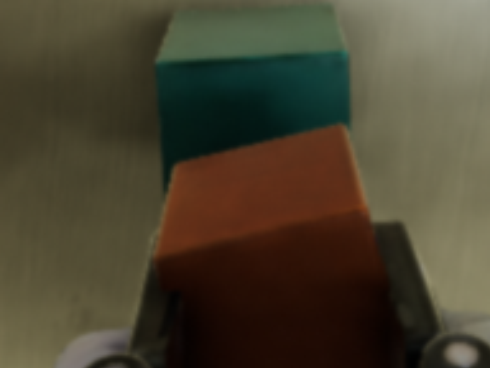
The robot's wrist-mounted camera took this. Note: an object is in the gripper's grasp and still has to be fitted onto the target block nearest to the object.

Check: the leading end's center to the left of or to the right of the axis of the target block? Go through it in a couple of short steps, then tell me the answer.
Leading end at [278, 222], target block at [256, 147]
Gap along the axis ≈ 32.9 mm
Pushed straight on, it lands at [275, 158]
Its miss has a component of 19.4 px right
Scale that way ≈ 3.81 px/mm
Offset = 19.4 / 3.81 = 5.1 mm
Answer: Right

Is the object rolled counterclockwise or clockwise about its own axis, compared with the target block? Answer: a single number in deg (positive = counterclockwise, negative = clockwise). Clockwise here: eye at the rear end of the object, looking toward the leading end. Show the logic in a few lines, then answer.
Across its leading end, its midline runs from [193, 242] to [364, 202]
Matched to the target block, that would run from [190, 227] to [366, 217]
So it's rolled about 10° counterclockwise
Answer: +10

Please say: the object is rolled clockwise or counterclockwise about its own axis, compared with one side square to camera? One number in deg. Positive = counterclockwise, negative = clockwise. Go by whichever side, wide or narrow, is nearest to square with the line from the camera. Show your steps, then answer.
Across its leading end, its midline runs from [193, 242] to [364, 202]
Square to the camera, that would run from [190, 227] to [366, 217]
So it's rolled about 10° counterclockwise
Answer: +10

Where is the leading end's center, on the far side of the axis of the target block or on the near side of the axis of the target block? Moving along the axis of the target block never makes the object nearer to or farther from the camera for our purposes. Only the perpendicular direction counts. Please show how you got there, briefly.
Leading end at [278, 222], target block at [256, 147]
Gap along the axis ≈ 32.9 mm
Pushed straight on, it lands at [275, 158]
Its miss has a component of 10.6 px to the far side
Scale that way ≈ 3.62 px/mm
Offset = 10.6 / 3.62 = 2.9 mm
Answer: Far side

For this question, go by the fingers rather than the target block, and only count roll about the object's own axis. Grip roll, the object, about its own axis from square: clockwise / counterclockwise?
Counterclockwise

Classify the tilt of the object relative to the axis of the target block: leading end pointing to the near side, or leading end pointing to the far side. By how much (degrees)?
Far side, 1 degree

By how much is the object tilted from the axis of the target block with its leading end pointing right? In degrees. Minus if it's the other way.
0
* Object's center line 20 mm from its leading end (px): [281, 272]
